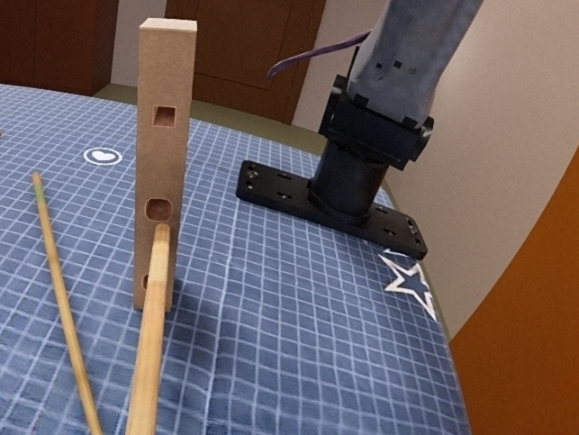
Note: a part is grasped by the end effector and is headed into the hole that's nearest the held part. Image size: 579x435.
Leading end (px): [163, 229]
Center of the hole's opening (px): [158, 210]
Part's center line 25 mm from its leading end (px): [160, 253]
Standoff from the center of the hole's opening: 16.2 mm
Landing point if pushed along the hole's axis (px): [165, 210]
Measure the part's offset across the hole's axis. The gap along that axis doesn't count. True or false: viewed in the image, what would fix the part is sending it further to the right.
False
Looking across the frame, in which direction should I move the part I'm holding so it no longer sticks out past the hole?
To the left.
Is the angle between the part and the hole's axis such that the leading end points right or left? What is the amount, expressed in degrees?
0°
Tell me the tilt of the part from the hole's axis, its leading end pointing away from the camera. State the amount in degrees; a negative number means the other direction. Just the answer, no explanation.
+12
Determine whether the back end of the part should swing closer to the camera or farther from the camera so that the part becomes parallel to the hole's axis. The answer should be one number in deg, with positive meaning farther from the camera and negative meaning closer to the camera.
+12
